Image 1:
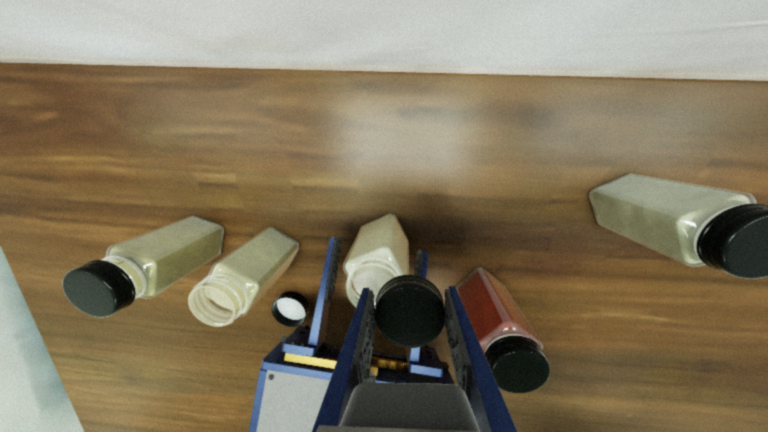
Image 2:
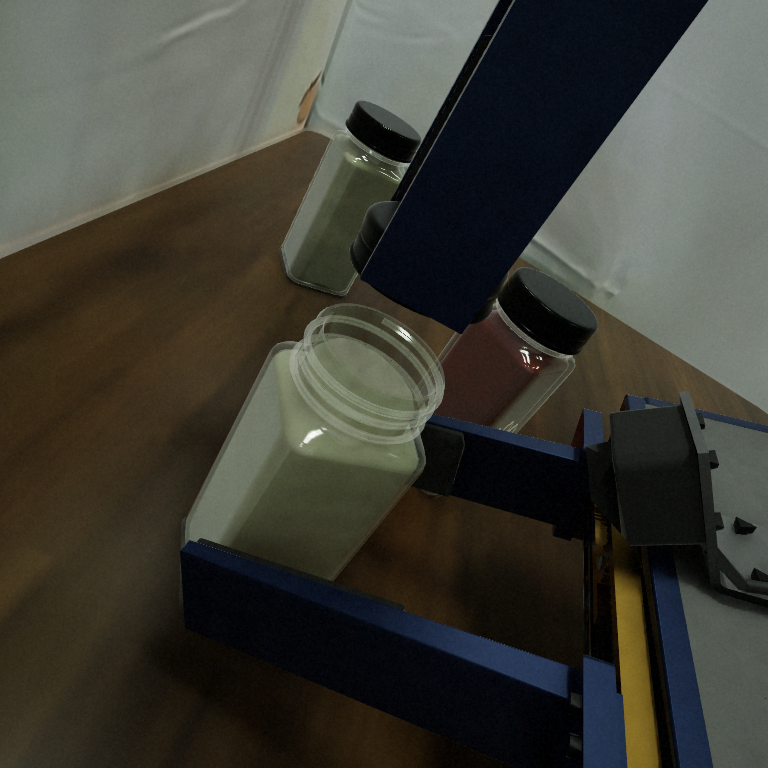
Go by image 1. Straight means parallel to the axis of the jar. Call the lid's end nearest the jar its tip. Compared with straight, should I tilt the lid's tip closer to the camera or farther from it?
Closer to the camera.
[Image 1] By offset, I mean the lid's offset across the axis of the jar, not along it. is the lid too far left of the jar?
no
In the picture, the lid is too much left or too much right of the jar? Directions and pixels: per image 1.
Too much right
